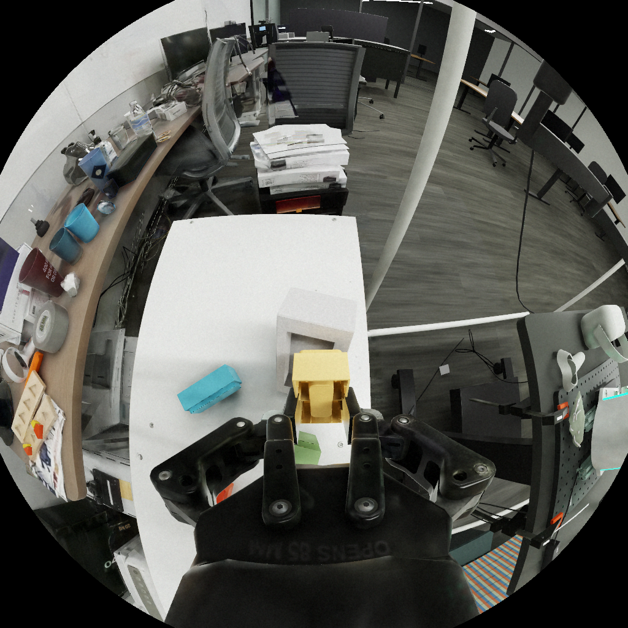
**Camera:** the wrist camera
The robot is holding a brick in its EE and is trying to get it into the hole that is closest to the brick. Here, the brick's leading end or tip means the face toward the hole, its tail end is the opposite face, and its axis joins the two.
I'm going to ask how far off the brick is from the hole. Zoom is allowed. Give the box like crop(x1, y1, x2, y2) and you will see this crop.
crop(250, 290, 390, 430)
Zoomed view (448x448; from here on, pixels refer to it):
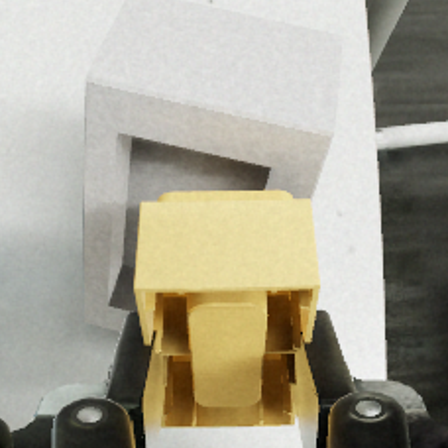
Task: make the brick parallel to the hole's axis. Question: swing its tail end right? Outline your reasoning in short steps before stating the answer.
Leading end at (225, 274)
20 mm back along its center line: (227, 354)
If it were straight, that would be at (208, 350)
The difference has a component of 19.2 px right
At about 4.88 px/mm, that's 19.2 / 4.88 = 3.9 mm
Its tail end leans asin(3.9 / 20) = 11° that way, so its leading end points left
Answer: No
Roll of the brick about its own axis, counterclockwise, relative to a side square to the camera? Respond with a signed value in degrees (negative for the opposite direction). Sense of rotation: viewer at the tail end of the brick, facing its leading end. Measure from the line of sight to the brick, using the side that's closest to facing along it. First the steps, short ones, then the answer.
Across its leading end, its midline runs from (165, 274) to (286, 272)
Square to the camera, that would run from (165, 275) to (286, 272)
So it's rolled about 0°
Answer: 0
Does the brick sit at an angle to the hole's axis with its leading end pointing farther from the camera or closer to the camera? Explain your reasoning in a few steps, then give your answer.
Leading end at (225, 274)
20 mm back along its center line: (227, 354)
If it were straight, that would be at (208, 350)
The difference has a component of 1.3 px farther from the camera
At about 2.44 px/mm, that's 1.3 / 2.44 = 0.5 mm
Its tail end leans asin(0.5 / 20) = 1° that way, so its leading end points closer to the camera
Answer: Closer
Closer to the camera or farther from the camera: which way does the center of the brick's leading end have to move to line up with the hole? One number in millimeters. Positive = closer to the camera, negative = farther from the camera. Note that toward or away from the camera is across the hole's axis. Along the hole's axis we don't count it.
-2.9
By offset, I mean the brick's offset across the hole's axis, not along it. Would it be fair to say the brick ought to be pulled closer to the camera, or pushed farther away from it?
pushed
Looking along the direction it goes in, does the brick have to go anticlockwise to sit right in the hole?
No
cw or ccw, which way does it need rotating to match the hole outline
cw
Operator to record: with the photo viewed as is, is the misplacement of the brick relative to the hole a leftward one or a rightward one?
Rightward
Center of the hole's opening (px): (179, 247)
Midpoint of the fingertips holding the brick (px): (226, 348)
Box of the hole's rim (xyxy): [107, 132, 274, 334]
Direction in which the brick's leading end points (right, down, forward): [0.00, -0.66, 0.75]
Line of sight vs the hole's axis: 53°
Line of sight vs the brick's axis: 57°
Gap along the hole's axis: 6.2 mm
